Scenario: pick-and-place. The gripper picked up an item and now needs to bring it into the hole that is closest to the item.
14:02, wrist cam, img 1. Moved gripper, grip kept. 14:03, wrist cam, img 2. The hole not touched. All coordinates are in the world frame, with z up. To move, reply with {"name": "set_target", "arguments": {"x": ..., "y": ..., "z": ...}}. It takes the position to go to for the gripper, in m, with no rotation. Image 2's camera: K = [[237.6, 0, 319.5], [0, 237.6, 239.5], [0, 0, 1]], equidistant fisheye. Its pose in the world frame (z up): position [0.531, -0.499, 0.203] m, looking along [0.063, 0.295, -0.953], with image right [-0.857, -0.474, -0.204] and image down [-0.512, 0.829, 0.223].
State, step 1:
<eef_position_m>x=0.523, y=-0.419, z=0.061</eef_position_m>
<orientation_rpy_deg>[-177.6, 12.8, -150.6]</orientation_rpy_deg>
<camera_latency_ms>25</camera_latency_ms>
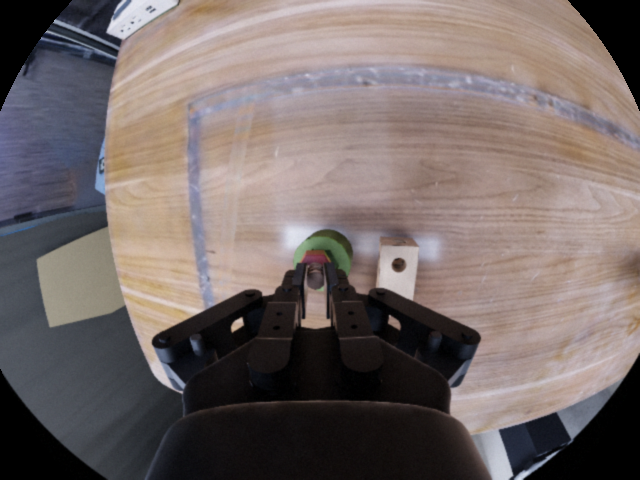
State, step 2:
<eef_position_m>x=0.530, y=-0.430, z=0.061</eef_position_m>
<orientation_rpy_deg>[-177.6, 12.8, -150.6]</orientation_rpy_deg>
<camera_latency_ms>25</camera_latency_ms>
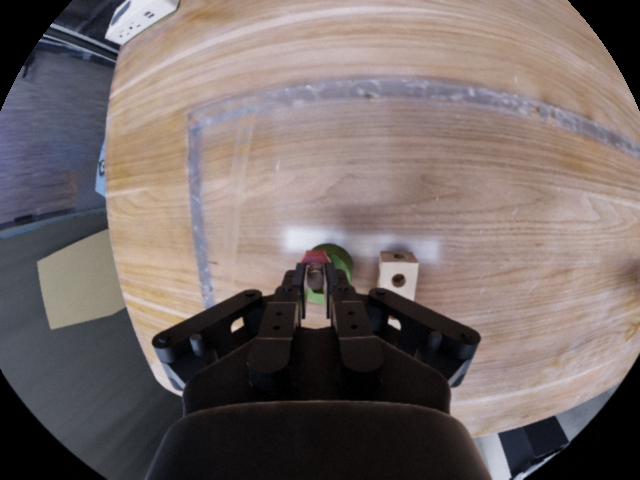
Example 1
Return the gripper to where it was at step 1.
{"name": "set_target", "arguments": {"x": 0.523, "y": -0.419, "z": 0.061}}

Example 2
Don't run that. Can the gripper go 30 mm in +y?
{"name": "set_target", "arguments": {"x": 0.530, "y": -0.400, "z": 0.061}}
